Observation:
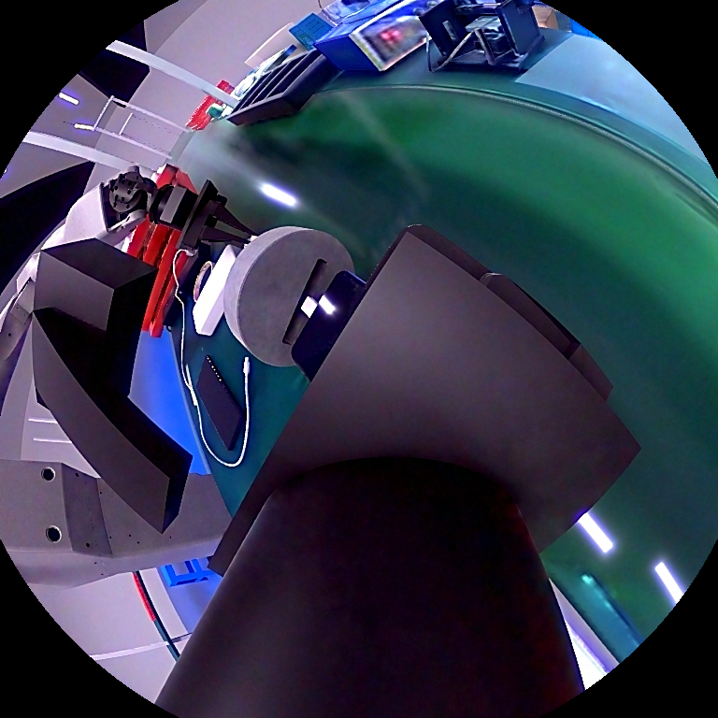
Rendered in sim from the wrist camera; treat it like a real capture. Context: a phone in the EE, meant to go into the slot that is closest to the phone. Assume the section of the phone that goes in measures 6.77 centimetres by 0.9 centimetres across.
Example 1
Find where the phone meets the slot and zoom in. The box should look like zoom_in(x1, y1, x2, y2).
zoom_in(270, 220, 420, 370)
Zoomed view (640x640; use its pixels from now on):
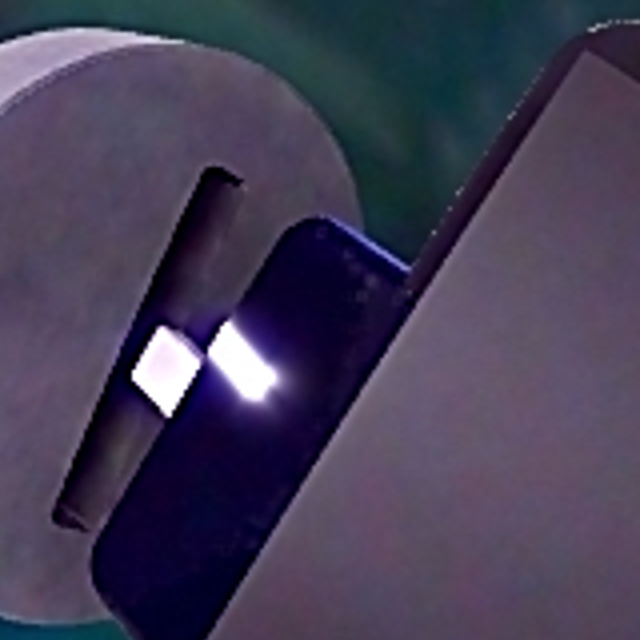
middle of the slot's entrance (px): x=147, y=351
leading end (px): x=155, y=354
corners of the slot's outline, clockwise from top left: x=207, y=160, x=250, y=184, x=94, y=533, x=46, y=524
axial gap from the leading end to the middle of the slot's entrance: 2 mm
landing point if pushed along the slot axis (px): x=147, y=349

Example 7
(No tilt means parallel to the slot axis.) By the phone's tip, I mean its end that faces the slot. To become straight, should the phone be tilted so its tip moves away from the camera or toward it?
It should be tilted so its tip moves toward the camera.

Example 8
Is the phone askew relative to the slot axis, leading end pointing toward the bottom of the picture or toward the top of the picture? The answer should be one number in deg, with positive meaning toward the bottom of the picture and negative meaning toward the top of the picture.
-11

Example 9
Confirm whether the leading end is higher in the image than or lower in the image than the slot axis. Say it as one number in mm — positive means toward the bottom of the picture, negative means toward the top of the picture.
0

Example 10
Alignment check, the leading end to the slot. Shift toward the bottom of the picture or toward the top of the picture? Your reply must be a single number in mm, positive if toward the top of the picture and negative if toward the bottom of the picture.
0
